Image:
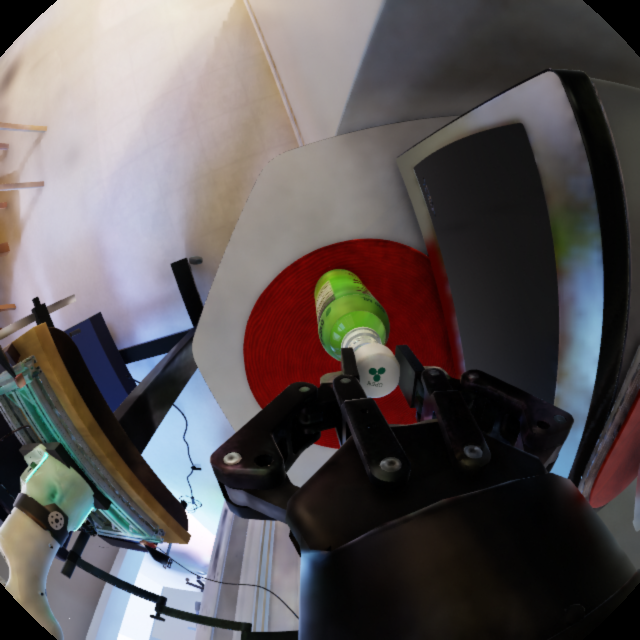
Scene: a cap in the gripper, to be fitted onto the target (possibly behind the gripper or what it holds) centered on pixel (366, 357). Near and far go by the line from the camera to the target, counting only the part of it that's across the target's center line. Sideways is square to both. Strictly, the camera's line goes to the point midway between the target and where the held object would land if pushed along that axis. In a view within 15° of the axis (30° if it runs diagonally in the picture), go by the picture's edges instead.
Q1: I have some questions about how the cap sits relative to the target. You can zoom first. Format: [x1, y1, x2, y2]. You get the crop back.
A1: [300, 290, 420, 410]
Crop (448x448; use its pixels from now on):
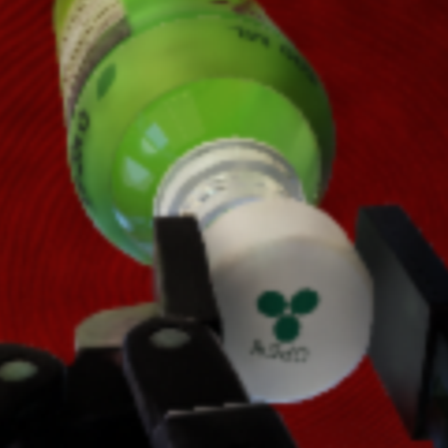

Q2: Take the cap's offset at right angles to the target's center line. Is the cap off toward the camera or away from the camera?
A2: toward the camera

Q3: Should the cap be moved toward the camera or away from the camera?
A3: away from the camera

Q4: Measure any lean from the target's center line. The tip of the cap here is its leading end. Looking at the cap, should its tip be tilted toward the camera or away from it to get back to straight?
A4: toward

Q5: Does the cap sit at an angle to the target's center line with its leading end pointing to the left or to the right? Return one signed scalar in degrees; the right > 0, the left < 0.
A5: 0
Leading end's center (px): [269, 279]
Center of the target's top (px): [247, 253]
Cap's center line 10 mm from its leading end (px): [279, 304]
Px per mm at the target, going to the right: 5.1
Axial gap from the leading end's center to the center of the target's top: 27 mm
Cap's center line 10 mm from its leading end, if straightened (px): [281, 308]
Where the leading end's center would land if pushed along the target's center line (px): [240, 212]
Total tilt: 6°
